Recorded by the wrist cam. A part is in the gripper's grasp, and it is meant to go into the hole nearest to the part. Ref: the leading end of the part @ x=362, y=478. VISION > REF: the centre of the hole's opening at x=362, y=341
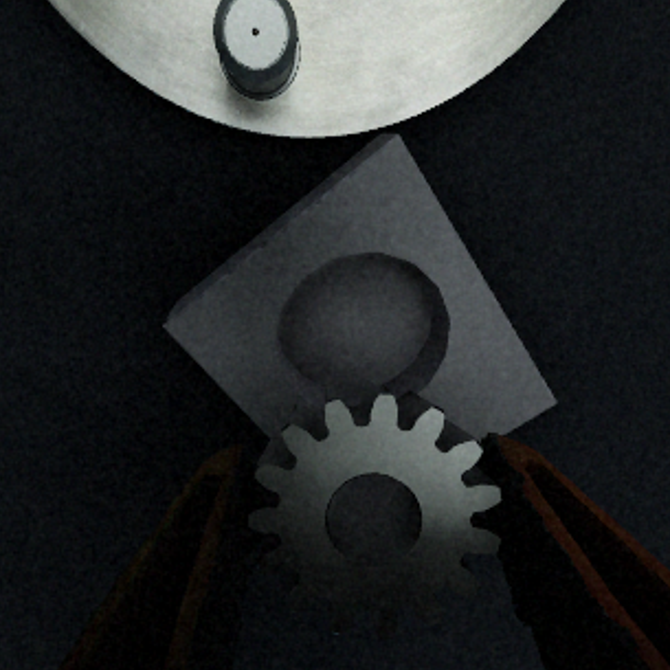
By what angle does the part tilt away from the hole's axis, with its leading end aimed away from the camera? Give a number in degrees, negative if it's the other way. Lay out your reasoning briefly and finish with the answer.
Leading end at x=362, y=478
20 mm back along its center line: x=370, y=509
If it were straight, that would be at x=379, y=545
The difference has a component of 32.0 px closer to the camera
At about 4.29 px/mm, that's 32.0 / 4.29 = 7.5 mm
Its rear end leans asin(7.5 / 20) = 22° that way, so its leading end points farther from the camera
=> 22
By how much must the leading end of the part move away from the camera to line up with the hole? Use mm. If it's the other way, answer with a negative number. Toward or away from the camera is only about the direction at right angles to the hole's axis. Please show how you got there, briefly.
Leading end at x=362, y=478, hole at x=362, y=341
Gap along the axis ≈ 30.1 mm
Pushed straight in, it lands at x=345, y=410
Its miss has a component of 60.4 px farther from the camera
Scale that way ≈ 3.47 px/mm
Offset = 60.4 / 3.47 = 17.4 mm
=> -17.4
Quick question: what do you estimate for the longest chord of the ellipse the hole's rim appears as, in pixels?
176 px
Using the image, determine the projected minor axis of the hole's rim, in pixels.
160 px
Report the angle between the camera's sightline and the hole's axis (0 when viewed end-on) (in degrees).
23 degrees
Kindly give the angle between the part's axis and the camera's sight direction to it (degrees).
16 degrees
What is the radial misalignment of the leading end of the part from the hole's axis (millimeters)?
19.9 mm
